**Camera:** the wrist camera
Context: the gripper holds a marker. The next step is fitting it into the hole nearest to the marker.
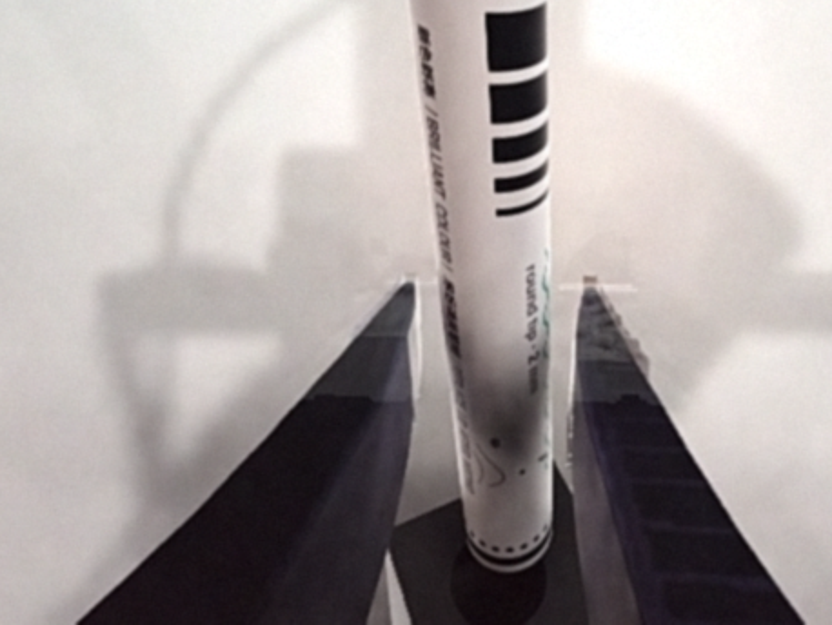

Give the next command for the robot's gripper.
Tilt the marker's rear end 3° right, pivoting on its leading end. Shift the marker 2 mm left and 6 mm towards the camera. Then guide it straight in.
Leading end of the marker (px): (510, 541)
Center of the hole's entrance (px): (498, 578)
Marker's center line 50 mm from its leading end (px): (499, 356)
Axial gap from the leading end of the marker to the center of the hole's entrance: 1 mm
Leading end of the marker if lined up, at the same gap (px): (498, 574)
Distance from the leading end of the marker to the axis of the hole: 6 mm
